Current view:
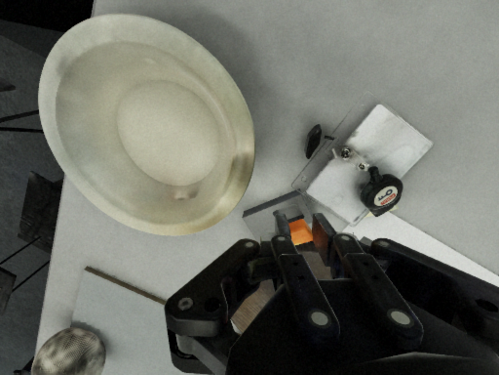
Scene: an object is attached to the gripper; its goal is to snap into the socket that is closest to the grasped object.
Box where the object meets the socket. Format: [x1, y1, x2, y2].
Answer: [250, 170, 350, 270]
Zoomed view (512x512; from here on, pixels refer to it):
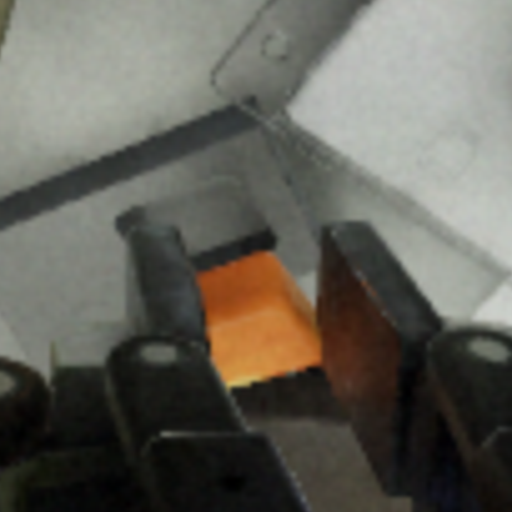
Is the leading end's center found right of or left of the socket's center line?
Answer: Right
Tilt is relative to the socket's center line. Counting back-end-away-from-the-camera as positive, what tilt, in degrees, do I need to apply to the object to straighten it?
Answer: -7 degrees
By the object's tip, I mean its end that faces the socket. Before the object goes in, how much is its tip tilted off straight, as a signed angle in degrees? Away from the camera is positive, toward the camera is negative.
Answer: -7°
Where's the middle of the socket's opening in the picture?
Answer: (195, 232)
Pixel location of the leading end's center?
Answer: (232, 297)
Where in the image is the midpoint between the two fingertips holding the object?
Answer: (242, 286)
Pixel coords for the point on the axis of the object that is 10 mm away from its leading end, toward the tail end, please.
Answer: (238, 343)
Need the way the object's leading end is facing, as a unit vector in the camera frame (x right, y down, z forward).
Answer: [0.08, -0.55, 0.83]
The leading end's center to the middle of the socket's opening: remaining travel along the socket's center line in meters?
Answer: 0.020 m
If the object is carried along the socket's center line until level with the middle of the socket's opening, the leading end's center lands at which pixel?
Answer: (225, 228)
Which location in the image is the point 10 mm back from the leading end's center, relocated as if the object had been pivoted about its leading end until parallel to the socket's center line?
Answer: (237, 337)
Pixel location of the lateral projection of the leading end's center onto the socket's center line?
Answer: (200, 301)
